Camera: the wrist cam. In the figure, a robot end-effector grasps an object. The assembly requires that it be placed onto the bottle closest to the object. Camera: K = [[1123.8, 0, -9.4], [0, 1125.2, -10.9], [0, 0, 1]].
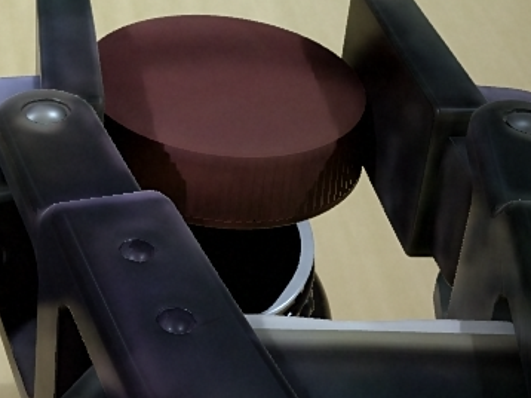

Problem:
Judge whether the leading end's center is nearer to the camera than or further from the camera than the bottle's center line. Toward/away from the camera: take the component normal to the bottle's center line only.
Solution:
nearer
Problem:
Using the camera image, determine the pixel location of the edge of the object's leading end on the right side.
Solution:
(362, 161)
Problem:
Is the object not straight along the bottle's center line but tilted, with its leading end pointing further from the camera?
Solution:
no
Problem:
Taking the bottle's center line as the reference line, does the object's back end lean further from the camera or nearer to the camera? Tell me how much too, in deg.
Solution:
16° further
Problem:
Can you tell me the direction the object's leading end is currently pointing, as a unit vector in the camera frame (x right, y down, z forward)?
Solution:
[-0.01, 0.90, 0.43]
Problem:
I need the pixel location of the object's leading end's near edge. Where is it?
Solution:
(203, 227)
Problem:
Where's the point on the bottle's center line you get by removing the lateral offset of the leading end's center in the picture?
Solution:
(217, 126)
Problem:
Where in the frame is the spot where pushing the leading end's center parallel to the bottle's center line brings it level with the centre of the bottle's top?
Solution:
(201, 246)
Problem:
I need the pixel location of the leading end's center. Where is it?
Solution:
(213, 140)
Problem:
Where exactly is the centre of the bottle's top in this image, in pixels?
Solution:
(204, 232)
